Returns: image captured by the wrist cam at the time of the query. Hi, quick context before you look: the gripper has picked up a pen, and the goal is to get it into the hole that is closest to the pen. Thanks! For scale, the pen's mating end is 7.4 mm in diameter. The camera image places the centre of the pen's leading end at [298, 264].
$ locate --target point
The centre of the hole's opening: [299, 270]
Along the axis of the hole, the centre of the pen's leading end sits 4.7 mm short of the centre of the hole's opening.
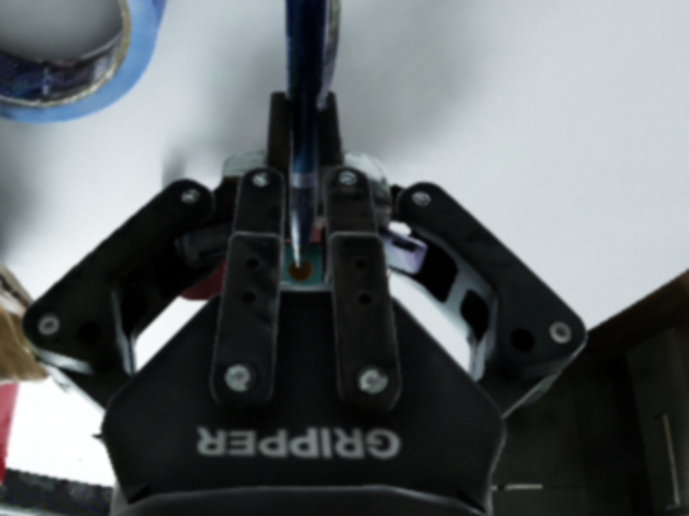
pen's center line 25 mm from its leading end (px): [300, 219]
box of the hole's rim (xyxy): [287, 259, 311, 280]
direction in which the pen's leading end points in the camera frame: [0.02, 0.67, 0.74]
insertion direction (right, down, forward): [0.03, 0.55, 0.84]
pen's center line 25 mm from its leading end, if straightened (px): [301, 228]
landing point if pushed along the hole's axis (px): [298, 270]

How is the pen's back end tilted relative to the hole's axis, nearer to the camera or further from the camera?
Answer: further

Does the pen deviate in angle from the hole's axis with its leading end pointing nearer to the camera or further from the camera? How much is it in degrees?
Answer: nearer, 9°
